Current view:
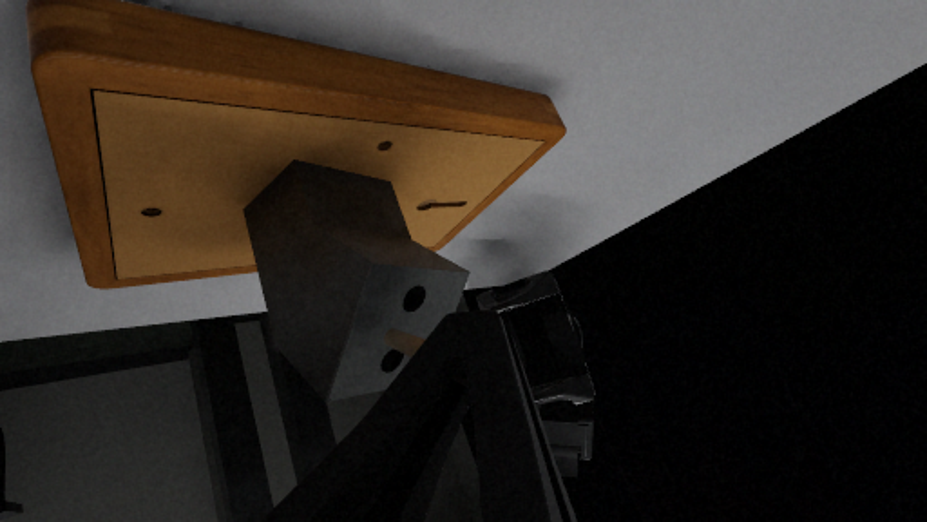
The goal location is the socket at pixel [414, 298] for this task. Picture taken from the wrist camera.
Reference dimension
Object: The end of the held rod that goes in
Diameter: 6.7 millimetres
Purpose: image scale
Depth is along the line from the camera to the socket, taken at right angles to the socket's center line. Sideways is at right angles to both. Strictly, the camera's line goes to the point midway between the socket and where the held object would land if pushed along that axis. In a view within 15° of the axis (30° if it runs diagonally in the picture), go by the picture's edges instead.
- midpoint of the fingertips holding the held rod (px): (479, 323)
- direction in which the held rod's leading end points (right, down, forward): [-0.77, -0.18, 0.61]
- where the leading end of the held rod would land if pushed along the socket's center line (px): (377, 326)
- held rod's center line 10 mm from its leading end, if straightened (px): (413, 354)
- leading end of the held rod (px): (390, 336)
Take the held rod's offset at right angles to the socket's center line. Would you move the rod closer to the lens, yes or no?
No
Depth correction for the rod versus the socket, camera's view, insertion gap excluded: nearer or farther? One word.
farther
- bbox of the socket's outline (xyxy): [402, 285, 425, 312]
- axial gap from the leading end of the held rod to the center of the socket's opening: 6 mm
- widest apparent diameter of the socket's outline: 30 px
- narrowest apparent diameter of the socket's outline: 19 px
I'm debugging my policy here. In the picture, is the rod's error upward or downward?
Downward
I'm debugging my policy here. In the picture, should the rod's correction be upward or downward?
Upward
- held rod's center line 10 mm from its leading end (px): (415, 347)
